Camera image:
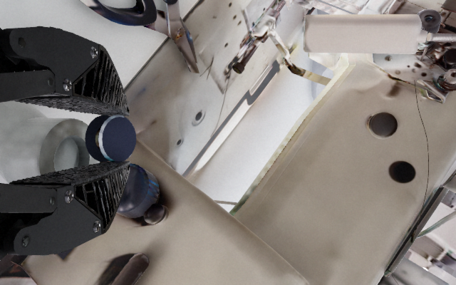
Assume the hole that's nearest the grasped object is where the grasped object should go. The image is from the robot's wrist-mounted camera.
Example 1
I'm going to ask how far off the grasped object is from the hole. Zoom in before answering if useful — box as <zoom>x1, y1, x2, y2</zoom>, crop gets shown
<zoom>10, 60, 170, 220</zoom>
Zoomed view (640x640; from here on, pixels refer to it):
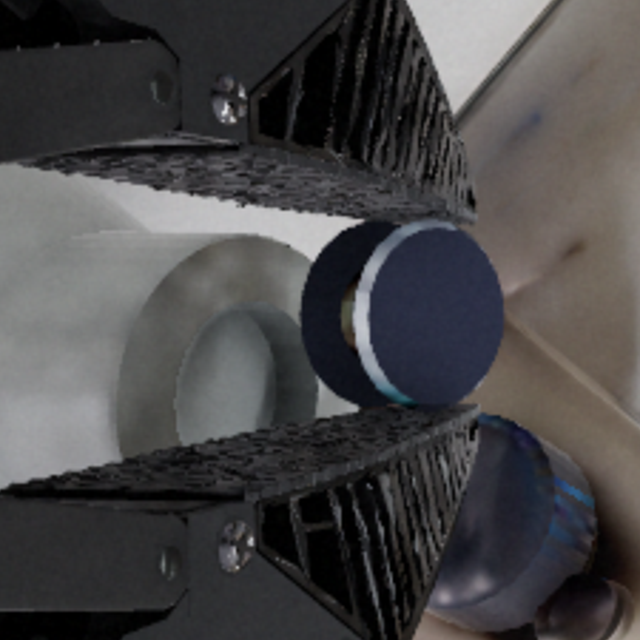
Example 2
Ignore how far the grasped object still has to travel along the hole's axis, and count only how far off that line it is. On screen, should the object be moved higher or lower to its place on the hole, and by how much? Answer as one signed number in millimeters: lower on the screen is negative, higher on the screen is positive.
-12 mm
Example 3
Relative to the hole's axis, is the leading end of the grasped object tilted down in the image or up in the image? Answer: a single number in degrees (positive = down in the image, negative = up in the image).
0
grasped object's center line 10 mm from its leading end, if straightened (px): [433, 316]
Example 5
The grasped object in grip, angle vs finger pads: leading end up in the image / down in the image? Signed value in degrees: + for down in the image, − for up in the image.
-1
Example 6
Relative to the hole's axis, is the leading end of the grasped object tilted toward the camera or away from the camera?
away
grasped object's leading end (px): [373, 314]
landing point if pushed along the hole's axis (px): [265, 310]
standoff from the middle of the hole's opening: 19 mm
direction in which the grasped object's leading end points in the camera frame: [-0.85, -0.03, 0.52]
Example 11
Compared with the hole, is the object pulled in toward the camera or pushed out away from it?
Pushed out
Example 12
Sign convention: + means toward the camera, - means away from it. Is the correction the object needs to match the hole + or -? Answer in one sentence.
The correction is +.
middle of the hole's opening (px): [251, 396]
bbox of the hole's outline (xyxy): [174, 300, 318, 492]
